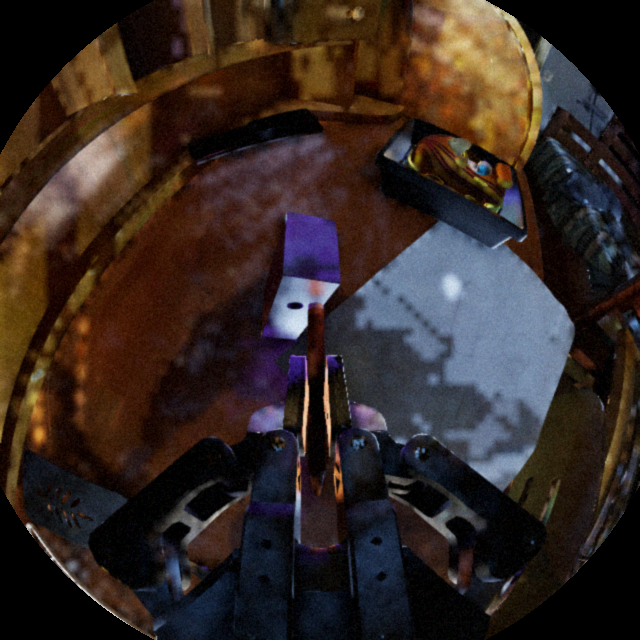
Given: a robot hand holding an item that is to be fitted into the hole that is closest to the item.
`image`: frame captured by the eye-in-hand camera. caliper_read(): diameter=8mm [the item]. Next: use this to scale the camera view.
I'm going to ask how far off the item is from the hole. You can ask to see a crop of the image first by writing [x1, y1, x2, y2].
[270, 270, 380, 380]
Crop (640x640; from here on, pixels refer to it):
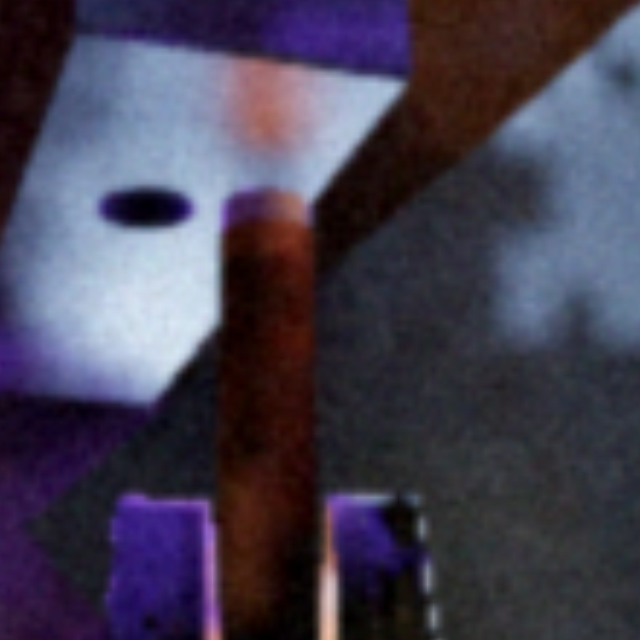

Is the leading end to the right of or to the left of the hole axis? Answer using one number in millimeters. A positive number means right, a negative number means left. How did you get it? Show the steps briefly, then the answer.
Leading end at (265, 202), hole at (146, 209)
Gap along the axis ≈ 2.2 mm
Pushed straight in, it lands at (265, 180)
Its miss has a component of 118.6 px right
Scale that way ≈ 11.43 px/mm
Offset = 118.6 / 11.43 = 10.4 mm
So: 10.4

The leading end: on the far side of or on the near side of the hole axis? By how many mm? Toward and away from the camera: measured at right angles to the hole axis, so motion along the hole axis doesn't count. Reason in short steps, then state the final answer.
Leading end at (265, 202), hole at (146, 209)
Gap along the axis ≈ 2.2 mm
Pushed straight in, it lands at (265, 180)
Its miss has a component of 28.8 px to the near side
Scale that way ≈ 5.0 px/mm
Offset = 28.8 / 5.0 = 5.8 mm
So: 5.8 mm to the near side

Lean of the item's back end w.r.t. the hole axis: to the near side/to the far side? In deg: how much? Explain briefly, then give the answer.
If it were straight, the item would be seen about 64° from end-on
It's seen about 68° from end-on
Its back end leans 68 - 64 = 4° to the far side, so its leading end points to the near side
So: 4 deg to the far side
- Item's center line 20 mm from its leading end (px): (266, 432)
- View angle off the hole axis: 65 deg
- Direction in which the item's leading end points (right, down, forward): [-0.01, -0.95, 0.32]
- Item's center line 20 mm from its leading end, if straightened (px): (270, 428)
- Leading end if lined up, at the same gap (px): (146, 231)
